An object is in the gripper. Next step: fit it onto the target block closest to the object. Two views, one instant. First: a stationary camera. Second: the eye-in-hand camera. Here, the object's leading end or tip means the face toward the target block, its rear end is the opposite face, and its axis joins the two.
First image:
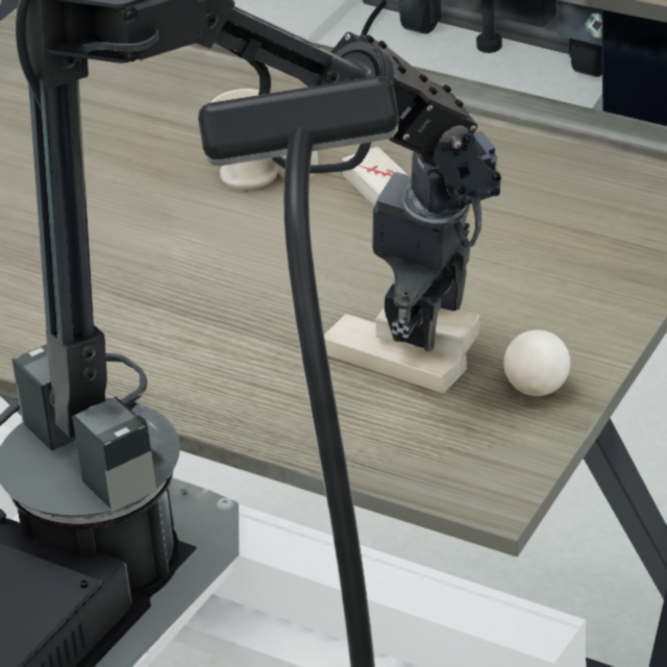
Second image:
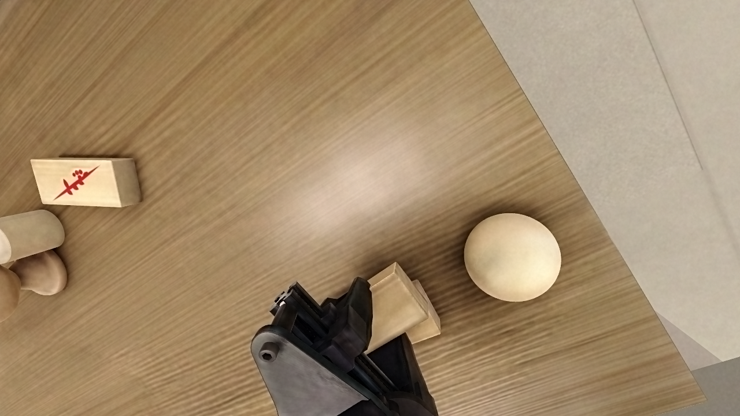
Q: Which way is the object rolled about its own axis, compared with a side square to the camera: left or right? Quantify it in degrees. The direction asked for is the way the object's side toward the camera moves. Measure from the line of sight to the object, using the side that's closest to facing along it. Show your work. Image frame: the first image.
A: Across its leading end, its midline runs from (384, 324) to (471, 345)
Square to the camera, that would run from (380, 335) to (474, 335)
So it's rolled about 22° left
Final answer: left, 22 deg
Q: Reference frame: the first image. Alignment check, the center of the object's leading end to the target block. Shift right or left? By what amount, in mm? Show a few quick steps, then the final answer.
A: Leading end at (427, 335), target block at (393, 344)
Gap along the axis ≈ 2.1 mm
Pushed straight on, it lands at (427, 338)
Its miss has a component of 34.9 px right
Scale that way ≈ 1.57 px/mm
Offset = 34.9 / 1.57 = 22.2 mm
Final answer: left, 22.2 mm
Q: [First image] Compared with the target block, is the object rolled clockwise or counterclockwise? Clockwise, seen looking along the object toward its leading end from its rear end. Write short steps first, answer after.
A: Across its leading end, its midline runs from (384, 324) to (471, 345)
Matched to the target block, that would run from (387, 321) to (468, 349)
So it's rolled about 8° counterclockwise
Final answer: counterclockwise
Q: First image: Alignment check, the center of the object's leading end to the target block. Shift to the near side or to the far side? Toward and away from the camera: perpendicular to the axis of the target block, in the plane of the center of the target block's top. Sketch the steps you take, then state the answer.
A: The first image: leading end at (427, 335), target block at (393, 344)
The second image: leading end at (369, 309), target block at (360, 339)
Let g be the gap along the axis, d the offset away from the first image's camera, and s the offset to the right in the first image
s ≈ 22.3 mm
In the first image it looks 4.4 mm out along the axis: 0.8 g + 0.6 d - 0.01 s = 4.4
In the second image it looks -0.1 mm across the axis (right is positive): -0.98 d + 0.2 s = -0.1
Solving: g = 2.3 mm, d = 4.7 mm
Final answer: near side
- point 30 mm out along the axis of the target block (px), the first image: (390, 306)
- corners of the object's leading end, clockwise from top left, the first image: (393, 312), (479, 333), (463, 358), (375, 337)
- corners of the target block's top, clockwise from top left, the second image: (287, 343), (416, 289), (442, 334), (311, 381)
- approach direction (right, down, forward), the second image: [0.18, -0.24, 0.95]
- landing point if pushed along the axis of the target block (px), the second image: (370, 307)
